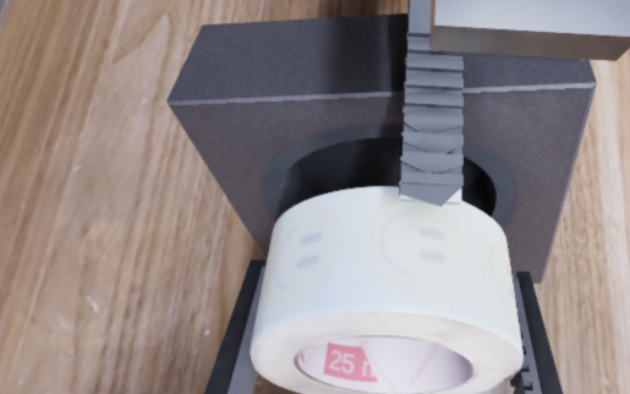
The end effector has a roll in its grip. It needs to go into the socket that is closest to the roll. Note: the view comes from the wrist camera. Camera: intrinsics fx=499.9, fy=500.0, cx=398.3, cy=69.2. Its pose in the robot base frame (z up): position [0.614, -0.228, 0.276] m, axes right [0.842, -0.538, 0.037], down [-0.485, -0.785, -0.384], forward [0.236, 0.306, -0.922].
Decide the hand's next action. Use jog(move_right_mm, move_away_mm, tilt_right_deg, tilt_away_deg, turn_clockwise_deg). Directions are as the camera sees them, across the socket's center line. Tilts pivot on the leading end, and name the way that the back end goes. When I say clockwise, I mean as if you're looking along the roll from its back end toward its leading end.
jog(-0.7, 3.2, 0, 0, 0)
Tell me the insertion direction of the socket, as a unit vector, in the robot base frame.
[0.53, 0.76, -0.38]
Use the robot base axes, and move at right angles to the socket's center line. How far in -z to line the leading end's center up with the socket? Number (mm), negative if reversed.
2.9
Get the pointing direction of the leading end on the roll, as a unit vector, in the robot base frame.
[0.52, 0.76, -0.39]
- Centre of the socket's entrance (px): [387, 203]
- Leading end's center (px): [387, 249]
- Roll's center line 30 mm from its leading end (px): [383, 367]
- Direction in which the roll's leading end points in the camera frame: [0.02, -0.70, 0.71]
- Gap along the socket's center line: 16.3 mm
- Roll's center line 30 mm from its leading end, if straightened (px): [382, 368]
